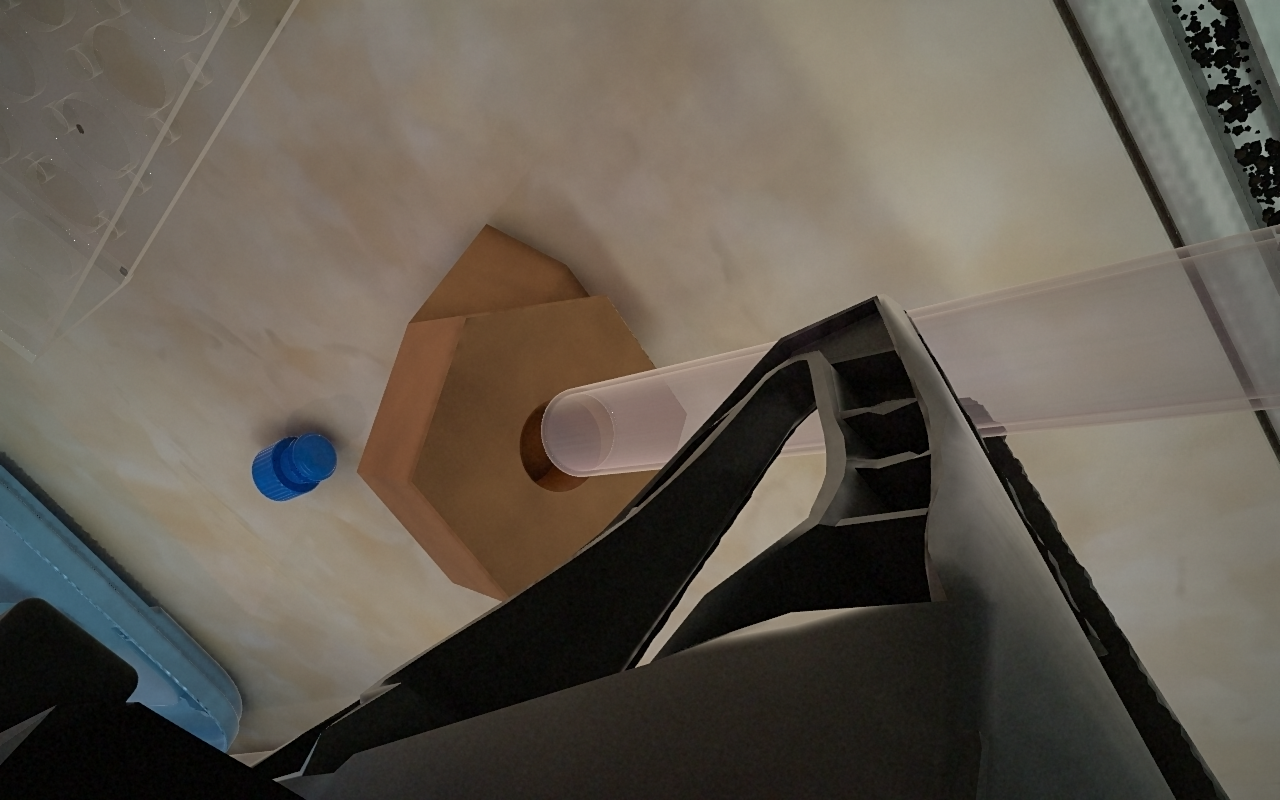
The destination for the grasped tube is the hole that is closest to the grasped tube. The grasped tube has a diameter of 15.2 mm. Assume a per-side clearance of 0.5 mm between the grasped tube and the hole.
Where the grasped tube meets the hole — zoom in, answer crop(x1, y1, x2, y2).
crop(420, 210, 770, 560)
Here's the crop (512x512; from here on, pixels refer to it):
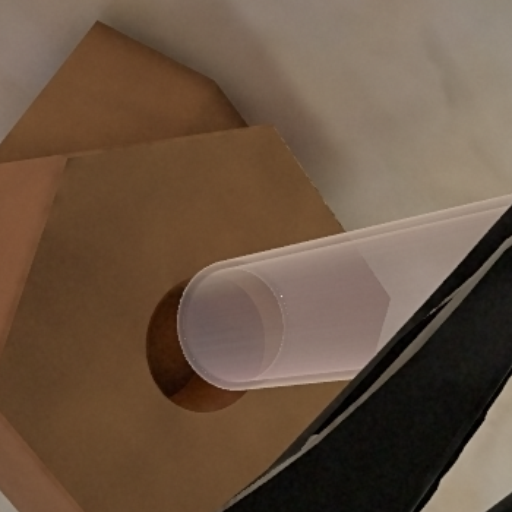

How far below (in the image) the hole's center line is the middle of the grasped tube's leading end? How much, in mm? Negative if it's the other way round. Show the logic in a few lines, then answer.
Leading end at (234, 325), hole at (206, 343)
Gap along the axis ≈ 2.9 mm
Pushed straight in, it lands at (221, 324)
Its miss has a component of 20.4 px toward the top of the picture
Scale that way ≈ 8.49 px/mm
Offset = 20.4 / 8.49 = 2.4 mm
=> -2.4

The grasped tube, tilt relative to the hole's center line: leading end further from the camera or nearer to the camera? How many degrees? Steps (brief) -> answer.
Leading end at (234, 325)
30 mm back along its center line: (384, 300)
If it were straight, that would be at (391, 335)
The difference has a component of 7.3 px nearer to the camera
At about 7.98 px/mm, that's 7.3 / 7.98 = 0.9 mm
Its back end leans asin(0.9 / 30) = 2° that way, so its leading end points further from the camera
=> Further, 2°

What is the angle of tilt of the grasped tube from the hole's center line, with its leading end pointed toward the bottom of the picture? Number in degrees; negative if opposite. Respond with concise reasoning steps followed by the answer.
Leading end at (234, 325)
30 mm back along its center line: (384, 300)
If it were straight, that would be at (391, 335)
The difference has a component of 34.3 px toward the top of the picture
At about 10.03 px/mm, that's 34.3 / 10.03 = 3.4 mm
Its back end leans asin(3.4 / 30) = 7° that way, so its leading end points toward the bottom of the picture
=> +7

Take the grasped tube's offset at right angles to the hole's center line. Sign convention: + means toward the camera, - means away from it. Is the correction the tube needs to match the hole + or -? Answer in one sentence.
The correction is +.

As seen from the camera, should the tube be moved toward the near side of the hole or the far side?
near

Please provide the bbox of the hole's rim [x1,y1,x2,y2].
[145, 274, 265, 412]

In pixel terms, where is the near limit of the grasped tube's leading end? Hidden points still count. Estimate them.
(176, 320)

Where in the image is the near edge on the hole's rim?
(145, 339)

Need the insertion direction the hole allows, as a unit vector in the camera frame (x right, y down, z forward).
[-0.57, -0.01, 0.82]

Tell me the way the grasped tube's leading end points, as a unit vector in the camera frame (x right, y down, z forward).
[-0.55, 0.11, 0.83]
